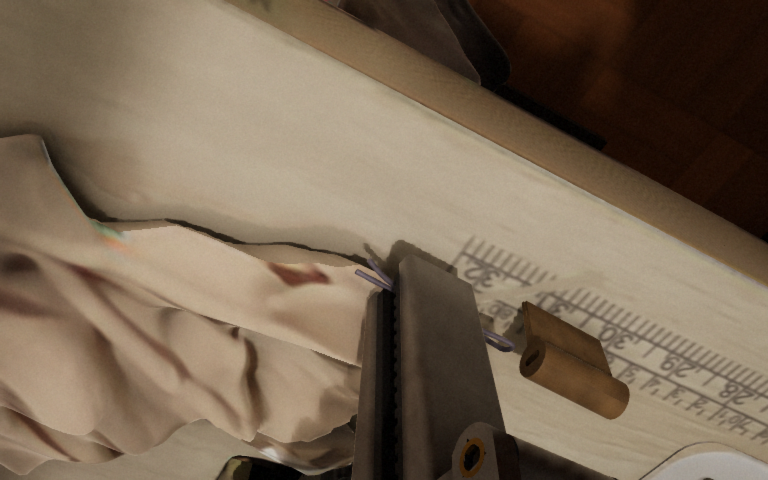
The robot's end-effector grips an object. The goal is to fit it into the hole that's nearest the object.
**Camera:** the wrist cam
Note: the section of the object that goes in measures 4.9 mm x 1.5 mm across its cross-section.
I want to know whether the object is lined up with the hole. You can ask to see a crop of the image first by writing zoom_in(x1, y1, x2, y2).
zoom_in(460, 300, 560, 400)
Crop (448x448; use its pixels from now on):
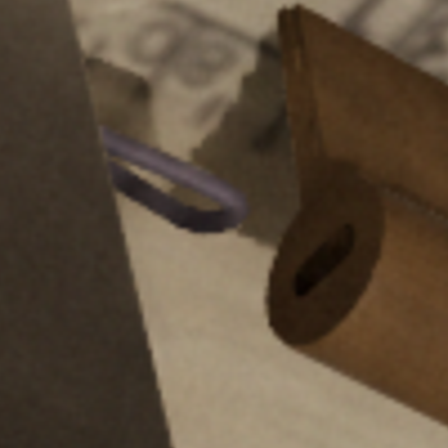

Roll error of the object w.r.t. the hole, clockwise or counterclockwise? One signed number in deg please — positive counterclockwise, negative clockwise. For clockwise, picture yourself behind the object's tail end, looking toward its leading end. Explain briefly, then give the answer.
Across its leading end, its midline runs from [218, 239] to [262, 205]
Matched to the hole, that would run from [218, 243] to [261, 201]
So it's rolled about 8° clockwise
So: -8

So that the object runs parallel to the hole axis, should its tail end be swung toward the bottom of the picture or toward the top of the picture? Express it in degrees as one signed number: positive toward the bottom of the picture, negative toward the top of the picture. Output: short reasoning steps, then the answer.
Leading end at [240, 222]
10 mm back along its center line: [110, 155]
If it were straight, that would be at [110, 156]
The difference has a component of 0.7 px toward the top of the picture
At about 16.16 px/mm, that's 0.7 / 16.16 = 0.0 mm
Its tail end leans asin(0.0 / 10) = 0° that way
So: 0

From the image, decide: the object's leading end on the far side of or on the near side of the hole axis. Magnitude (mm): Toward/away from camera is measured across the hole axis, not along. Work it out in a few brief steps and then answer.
Leading end at [240, 222], hole at [323, 260]
Gap along the axis ≈ 5.4 mm
Pushed straight in, it lands at [308, 257]
Its miss has a component of 15.5 px to the far side
Scale that way ≈ 8.42 px/mm
Offset = 15.5 / 8.42 = 1.8 mm
So: far side, 1.8 mm

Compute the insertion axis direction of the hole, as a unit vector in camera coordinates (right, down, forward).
[0.85, 0.45, 0.25]

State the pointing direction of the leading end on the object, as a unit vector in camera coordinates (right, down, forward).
[0.85, 0.46, 0.24]

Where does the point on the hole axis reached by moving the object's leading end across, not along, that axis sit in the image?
[255, 225]
